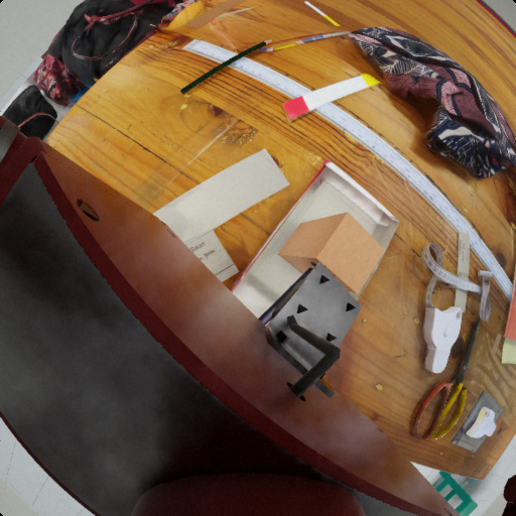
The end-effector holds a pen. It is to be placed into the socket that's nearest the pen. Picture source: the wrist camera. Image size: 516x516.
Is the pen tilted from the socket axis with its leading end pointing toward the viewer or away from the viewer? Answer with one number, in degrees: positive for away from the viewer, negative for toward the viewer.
0
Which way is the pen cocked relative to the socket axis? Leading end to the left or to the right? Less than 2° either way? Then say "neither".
Right
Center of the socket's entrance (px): [316, 266]
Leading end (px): [313, 269]
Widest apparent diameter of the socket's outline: 12 px
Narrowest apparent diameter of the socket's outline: 2 px
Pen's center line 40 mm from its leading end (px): [274, 309]
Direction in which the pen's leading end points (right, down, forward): [0.71, -0.70, 0.05]
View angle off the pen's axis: 80°
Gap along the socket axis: 3.0 mm
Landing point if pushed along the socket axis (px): [315, 266]
